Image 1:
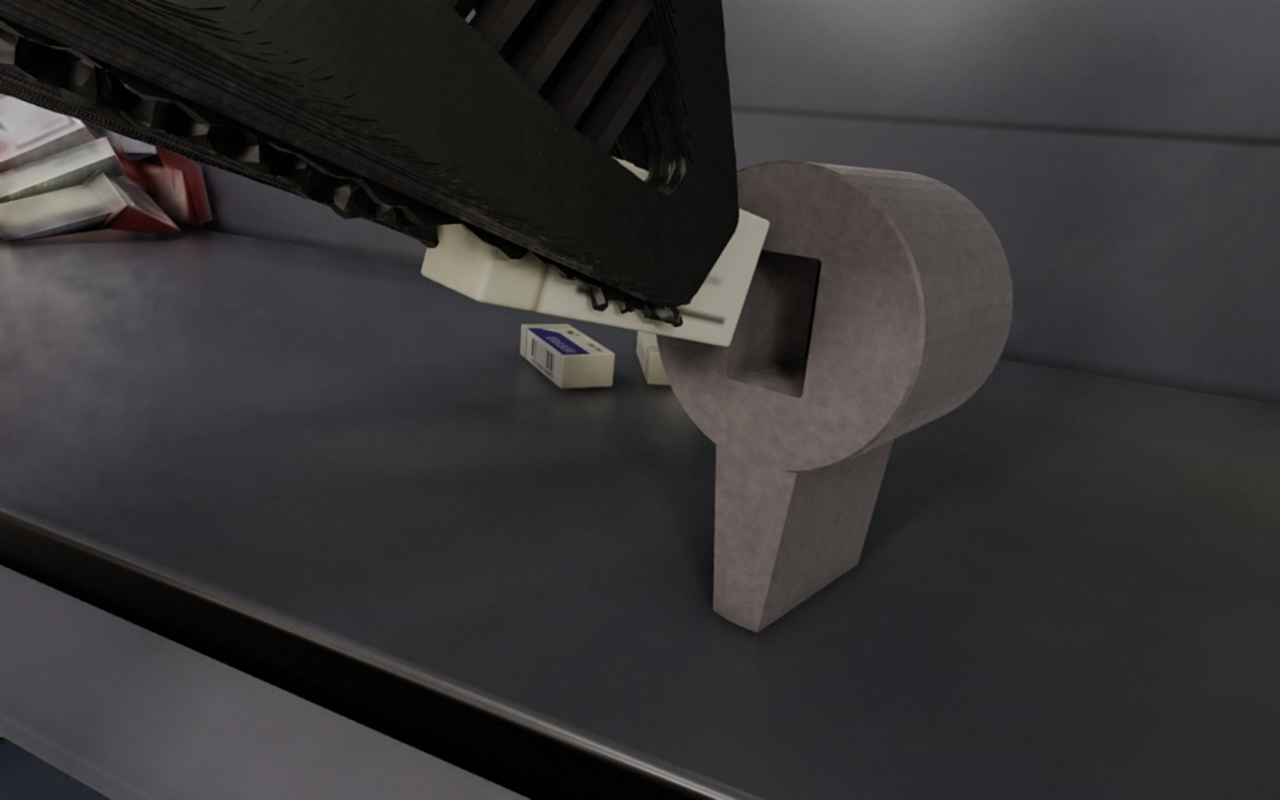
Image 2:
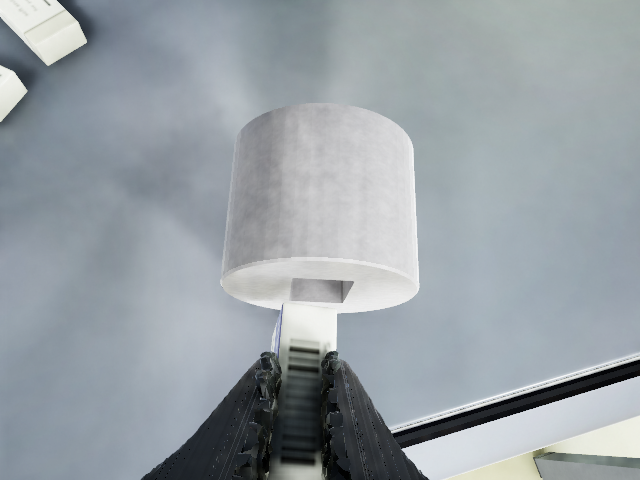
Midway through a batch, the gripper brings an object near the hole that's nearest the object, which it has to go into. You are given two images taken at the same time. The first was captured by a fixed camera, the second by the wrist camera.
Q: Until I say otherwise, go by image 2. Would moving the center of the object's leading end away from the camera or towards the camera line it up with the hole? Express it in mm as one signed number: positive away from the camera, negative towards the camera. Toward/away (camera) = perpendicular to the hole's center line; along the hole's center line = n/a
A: 6.6

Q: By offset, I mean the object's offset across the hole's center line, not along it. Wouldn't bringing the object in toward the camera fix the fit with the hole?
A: No

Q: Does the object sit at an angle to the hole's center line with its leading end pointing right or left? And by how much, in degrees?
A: 1° right

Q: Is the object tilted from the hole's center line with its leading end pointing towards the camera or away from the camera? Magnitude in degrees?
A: 13° away

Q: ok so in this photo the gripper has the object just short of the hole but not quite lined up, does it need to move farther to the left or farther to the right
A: farther to the right

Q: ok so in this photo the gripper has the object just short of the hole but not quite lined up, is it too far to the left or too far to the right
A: too far to the left

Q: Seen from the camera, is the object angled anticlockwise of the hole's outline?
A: No

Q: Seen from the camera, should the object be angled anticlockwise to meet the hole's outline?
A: Yes

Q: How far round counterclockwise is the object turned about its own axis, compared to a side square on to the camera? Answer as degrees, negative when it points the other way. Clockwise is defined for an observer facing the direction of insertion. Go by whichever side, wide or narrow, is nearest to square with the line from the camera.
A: -8
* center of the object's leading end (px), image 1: (719, 275)
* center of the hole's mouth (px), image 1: (771, 322)
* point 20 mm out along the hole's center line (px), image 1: (683, 337)
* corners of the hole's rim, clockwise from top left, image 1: (740, 246), (822, 259), (802, 399), (725, 377)
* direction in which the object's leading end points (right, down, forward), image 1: [0.65, 0.05, 0.76]
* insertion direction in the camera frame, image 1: [0.66, -0.17, 0.73]
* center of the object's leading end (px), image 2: (303, 322)
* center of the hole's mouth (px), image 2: (319, 291)
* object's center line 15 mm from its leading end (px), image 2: (298, 395)
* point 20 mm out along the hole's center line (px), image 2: (316, 384)
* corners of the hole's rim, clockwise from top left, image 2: (291, 277), (355, 281), (342, 303), (288, 300)
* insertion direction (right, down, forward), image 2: [0.03, -0.93, 0.36]
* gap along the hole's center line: 8.4 mm
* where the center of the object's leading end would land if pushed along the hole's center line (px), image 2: (304, 282)
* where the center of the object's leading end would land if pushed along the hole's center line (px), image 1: (754, 272)
